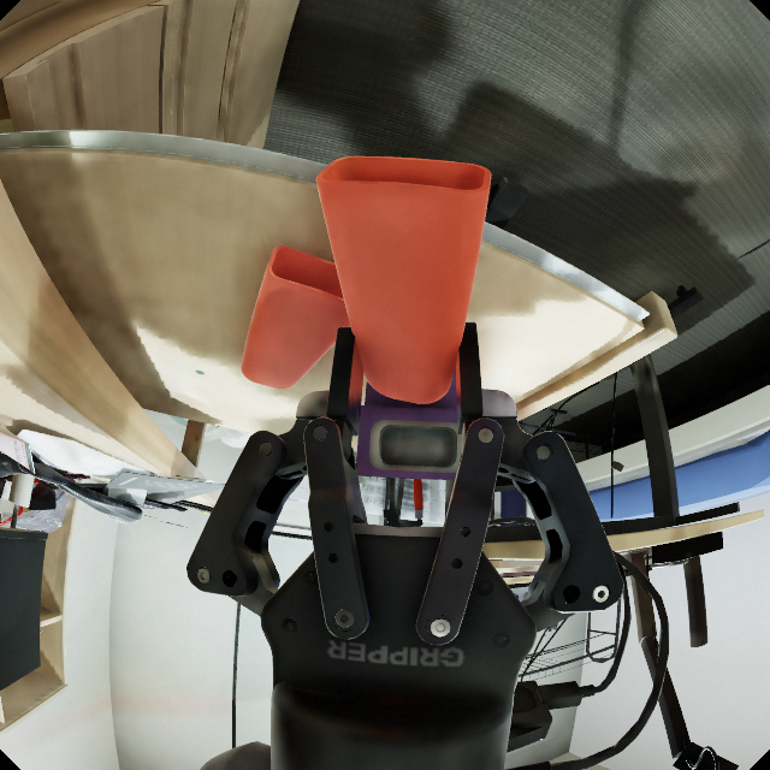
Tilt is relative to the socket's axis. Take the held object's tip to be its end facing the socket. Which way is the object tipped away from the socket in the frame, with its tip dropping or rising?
dropping

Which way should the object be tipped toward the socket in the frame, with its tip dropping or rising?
rising

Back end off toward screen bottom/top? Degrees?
Toward screen top, 22°

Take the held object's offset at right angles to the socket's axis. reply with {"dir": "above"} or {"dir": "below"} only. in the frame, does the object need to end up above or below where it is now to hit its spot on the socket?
{"dir": "below"}

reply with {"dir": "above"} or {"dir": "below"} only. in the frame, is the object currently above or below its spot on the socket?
{"dir": "above"}

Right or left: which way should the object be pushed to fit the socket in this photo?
It should be pushed to the right.

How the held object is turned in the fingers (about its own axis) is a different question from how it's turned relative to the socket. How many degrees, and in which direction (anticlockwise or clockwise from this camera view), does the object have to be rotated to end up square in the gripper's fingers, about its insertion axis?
12°, anticlockwise

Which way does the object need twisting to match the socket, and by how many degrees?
Counterclockwise, 12°
